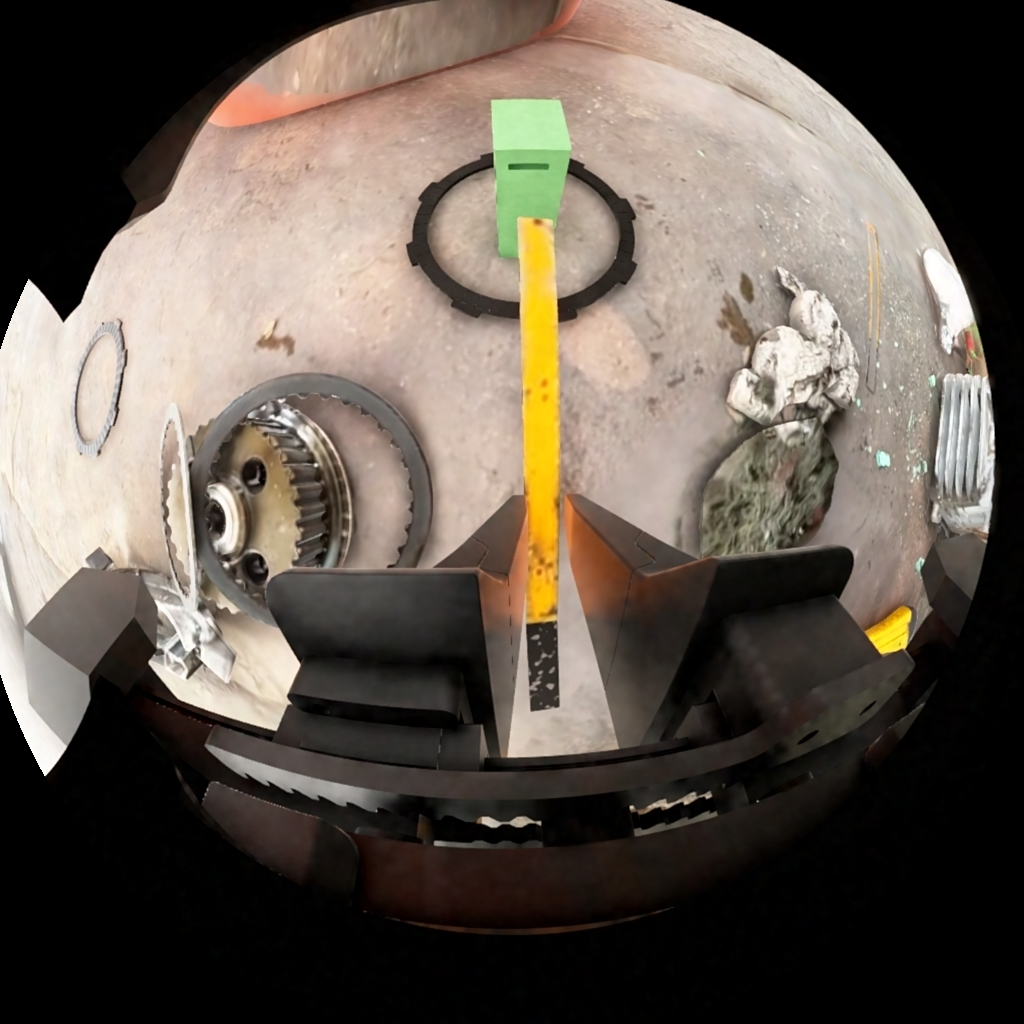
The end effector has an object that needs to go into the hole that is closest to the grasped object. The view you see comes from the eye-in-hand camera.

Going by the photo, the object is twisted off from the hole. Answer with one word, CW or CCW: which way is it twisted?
CW
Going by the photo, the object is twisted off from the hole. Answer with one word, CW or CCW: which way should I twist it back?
CCW
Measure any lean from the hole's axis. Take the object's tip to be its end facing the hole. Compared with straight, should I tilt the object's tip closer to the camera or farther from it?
Farther from the camera.
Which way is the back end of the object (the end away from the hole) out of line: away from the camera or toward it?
Away from the camera
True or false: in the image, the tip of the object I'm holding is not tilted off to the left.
True
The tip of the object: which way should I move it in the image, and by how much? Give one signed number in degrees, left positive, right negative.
2°
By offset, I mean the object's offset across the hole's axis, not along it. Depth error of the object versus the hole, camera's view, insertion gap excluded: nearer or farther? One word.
farther
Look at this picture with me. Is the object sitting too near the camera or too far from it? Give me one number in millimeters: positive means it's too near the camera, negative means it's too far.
-2.4 mm
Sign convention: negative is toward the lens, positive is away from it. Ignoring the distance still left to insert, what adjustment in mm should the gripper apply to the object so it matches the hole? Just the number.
-2.4
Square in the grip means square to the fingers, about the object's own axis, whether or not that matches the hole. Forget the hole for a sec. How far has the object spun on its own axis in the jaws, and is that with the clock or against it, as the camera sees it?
9 degrees with the clock
